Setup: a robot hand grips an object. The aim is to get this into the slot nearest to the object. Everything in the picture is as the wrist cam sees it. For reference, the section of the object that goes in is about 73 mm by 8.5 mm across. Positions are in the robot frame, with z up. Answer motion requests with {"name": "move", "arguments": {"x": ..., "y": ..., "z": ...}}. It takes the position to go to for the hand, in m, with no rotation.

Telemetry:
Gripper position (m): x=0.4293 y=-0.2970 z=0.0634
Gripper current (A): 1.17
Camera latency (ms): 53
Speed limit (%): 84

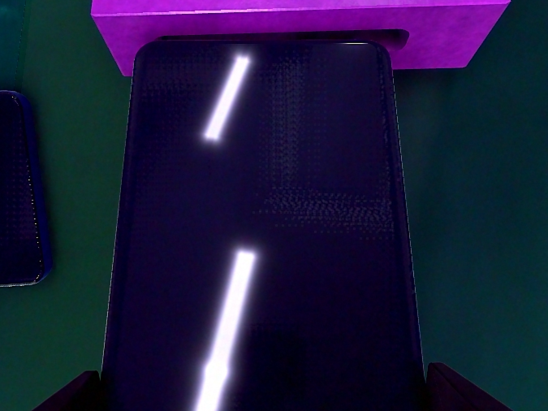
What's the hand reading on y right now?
-0.2970 m
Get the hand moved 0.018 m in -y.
{"name": "move", "arguments": {"x": 0.4293, "y": -0.3150, "z": 0.0634}}
